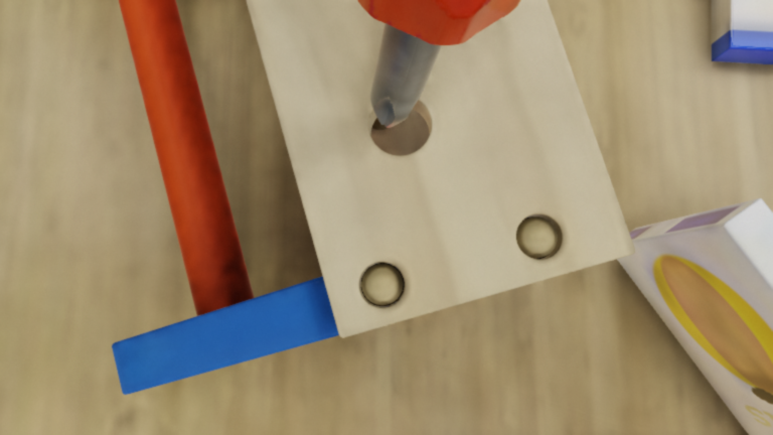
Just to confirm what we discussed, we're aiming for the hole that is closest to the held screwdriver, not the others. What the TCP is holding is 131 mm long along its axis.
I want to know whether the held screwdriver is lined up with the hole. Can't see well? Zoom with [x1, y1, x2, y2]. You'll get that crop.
[310, 40, 470, 200]
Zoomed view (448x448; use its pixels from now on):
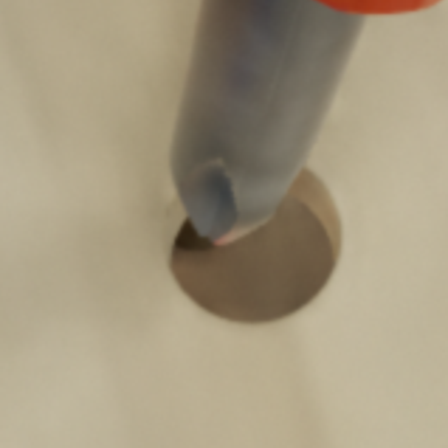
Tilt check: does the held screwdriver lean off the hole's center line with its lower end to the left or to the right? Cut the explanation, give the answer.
left
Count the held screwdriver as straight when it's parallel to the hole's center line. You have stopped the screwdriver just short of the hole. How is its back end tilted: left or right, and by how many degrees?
Right, 9°
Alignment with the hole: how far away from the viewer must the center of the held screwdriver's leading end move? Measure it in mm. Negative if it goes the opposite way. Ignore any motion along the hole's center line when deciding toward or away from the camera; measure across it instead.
-1
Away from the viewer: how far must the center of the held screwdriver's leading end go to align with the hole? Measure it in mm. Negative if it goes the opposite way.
-1
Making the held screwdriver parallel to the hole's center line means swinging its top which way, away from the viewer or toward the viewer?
toward
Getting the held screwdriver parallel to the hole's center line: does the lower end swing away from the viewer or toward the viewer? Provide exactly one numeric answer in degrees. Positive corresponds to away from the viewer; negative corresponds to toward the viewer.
+6
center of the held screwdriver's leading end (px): (217, 221)
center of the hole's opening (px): (252, 235)
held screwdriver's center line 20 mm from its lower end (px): (252, 106)
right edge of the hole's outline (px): (340, 231)
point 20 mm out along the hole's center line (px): (251, 154)
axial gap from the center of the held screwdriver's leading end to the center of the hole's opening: 2 mm
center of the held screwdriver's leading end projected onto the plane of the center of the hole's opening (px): (218, 230)
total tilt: 11°
